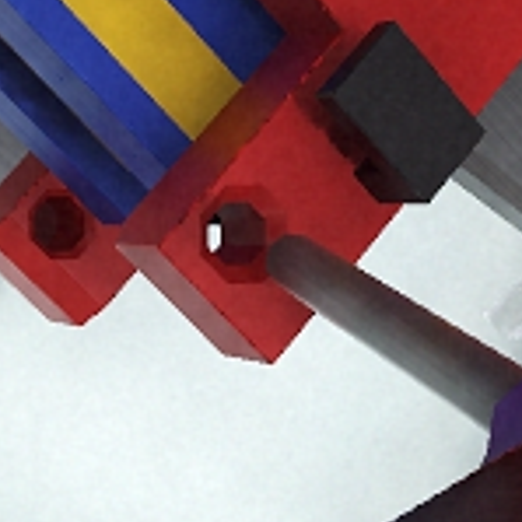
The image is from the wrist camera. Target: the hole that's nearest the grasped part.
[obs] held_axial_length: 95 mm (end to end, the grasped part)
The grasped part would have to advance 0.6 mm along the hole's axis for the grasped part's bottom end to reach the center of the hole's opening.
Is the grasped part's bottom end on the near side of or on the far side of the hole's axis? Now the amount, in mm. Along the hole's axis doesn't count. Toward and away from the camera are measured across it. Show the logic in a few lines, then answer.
Leading end at [276, 250], hole at [245, 234]
Gap along the axis ≈ 0.6 mm
Pushed straight in, it lands at [274, 250]
Its miss has a component of 30.2 px to the far side
Scale that way ≈ 7.64 px/mm
Offset = 30.2 / 7.64 = 4.0 mm
Answer: Far side, 4.0 mm
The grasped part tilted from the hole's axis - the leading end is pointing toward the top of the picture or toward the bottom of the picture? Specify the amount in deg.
Up, 11°
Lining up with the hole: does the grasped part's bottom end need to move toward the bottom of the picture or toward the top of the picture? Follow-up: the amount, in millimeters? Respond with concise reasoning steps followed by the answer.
Leading end at [276, 250], hole at [245, 234]
Gap along the axis ≈ 0.6 mm
Pushed straight in, it lands at [274, 250]
Its miss has a component of 14.3 px toward the bottom of the picture
Scale that way ≈ 8.62 px/mm
Offset = 14.3 / 8.62 = 1.7 mm
Answer: Up, 1.7 mm
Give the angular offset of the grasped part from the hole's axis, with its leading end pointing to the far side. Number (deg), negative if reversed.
7
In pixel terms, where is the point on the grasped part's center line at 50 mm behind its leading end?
[468, 375]
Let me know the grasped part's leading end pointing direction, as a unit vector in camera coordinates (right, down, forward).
[-0.36, -0.29, 0.89]
